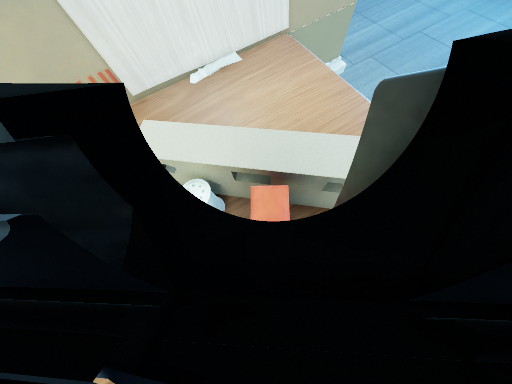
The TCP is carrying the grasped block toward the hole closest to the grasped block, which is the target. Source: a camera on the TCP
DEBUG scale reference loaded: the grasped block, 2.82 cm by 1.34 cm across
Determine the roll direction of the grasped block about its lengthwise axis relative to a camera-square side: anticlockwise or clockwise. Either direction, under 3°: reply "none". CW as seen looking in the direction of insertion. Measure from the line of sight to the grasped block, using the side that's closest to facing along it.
none
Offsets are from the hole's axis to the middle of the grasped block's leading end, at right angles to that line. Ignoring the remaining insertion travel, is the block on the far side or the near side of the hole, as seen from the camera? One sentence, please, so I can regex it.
It is on the near side.
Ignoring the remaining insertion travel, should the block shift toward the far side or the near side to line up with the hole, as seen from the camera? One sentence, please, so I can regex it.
It should shift toward the far side.
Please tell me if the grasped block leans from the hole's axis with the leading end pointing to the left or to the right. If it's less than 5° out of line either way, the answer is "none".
left
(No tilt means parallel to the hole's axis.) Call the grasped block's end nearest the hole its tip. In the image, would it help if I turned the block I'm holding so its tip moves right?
Yes
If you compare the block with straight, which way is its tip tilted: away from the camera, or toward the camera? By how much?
Toward the camera, 10 degrees
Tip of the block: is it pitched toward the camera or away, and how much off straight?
Toward, 10°
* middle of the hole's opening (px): (251, 178)
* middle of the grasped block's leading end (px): (269, 187)
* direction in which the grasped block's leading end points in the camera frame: [-0.01, -0.99, 0.17]
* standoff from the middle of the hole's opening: 8.7 mm
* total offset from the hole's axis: 17.3 mm
